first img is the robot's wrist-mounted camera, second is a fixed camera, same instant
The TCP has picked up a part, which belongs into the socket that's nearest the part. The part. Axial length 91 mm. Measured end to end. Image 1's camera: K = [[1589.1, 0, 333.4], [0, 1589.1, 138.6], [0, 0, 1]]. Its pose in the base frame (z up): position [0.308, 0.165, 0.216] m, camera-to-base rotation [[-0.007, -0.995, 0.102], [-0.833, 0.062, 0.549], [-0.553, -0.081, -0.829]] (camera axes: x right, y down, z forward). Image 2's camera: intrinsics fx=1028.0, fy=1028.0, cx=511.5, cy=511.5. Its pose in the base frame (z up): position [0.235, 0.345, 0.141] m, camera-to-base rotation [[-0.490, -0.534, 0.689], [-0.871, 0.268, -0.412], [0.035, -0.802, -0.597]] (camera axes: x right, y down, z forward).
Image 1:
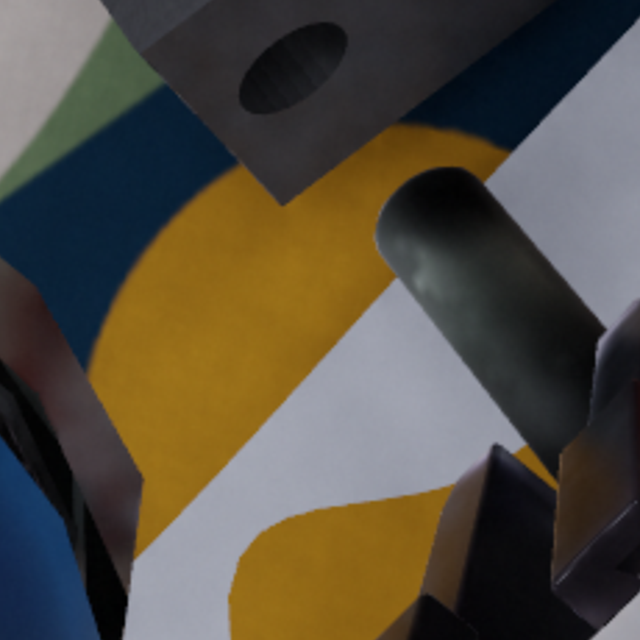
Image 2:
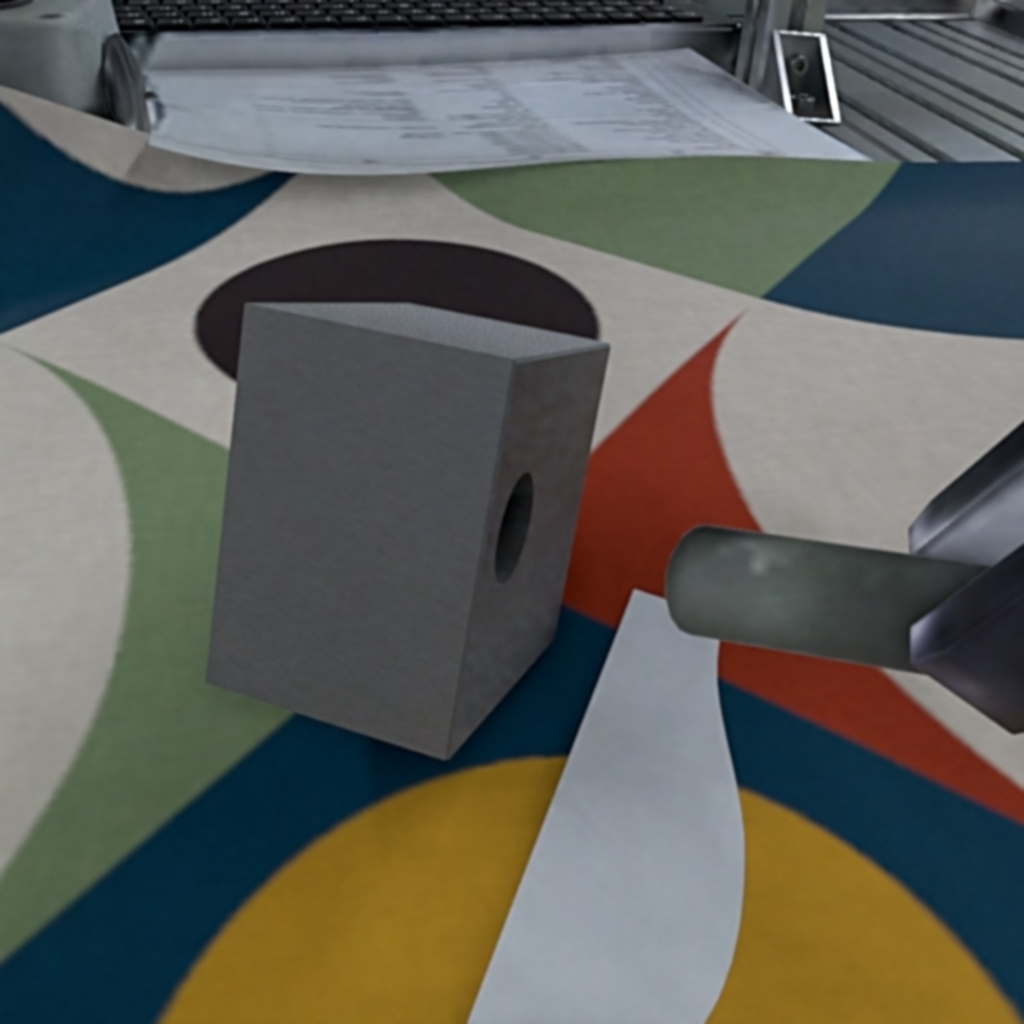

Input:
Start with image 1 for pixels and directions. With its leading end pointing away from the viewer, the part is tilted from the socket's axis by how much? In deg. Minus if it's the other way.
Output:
5

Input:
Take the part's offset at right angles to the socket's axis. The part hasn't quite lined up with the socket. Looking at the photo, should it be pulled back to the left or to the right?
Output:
It should be pulled back to the left.

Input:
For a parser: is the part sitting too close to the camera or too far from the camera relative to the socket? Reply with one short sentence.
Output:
It is too far from the camera.

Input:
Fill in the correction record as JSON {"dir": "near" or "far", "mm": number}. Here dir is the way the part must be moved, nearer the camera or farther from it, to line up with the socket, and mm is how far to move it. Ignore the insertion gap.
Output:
{"dir": "near", "mm": 2}
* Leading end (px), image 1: [409, 192]
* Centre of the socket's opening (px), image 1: [293, 69]
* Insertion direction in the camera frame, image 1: [-0.55, -0.72, 0.43]
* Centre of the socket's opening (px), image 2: [514, 528]
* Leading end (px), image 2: [666, 575]
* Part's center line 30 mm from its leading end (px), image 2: [884, 609]
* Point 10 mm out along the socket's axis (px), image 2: [579, 544]
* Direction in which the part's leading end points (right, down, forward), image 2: [-0.95, -0.14, 0.26]
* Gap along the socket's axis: 23 mm
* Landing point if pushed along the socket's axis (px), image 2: [517, 537]
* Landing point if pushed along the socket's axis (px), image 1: [310, 64]

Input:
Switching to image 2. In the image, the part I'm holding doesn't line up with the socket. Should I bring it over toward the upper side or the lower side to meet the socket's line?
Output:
upper

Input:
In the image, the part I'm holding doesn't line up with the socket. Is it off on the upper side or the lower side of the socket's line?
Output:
lower
